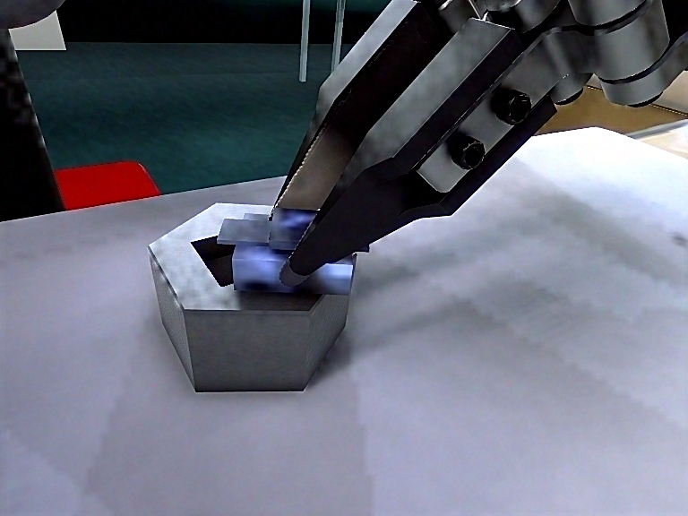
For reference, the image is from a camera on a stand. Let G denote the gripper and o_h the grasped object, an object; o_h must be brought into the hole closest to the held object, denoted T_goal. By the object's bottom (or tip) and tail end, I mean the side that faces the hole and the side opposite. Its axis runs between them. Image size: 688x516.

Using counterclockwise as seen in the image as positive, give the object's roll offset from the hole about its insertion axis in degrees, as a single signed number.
-33
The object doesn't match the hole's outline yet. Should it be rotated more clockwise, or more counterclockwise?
It should be rotated more counterclockwise.
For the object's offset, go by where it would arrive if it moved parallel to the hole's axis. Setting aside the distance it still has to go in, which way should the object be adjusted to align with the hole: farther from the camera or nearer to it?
Farther
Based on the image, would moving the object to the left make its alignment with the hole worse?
No
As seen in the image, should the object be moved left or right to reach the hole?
Left
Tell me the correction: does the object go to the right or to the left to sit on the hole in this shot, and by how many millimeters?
To the left, 10 millimeters
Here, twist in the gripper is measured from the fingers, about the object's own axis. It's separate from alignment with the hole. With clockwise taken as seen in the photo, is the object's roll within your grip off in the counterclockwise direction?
No
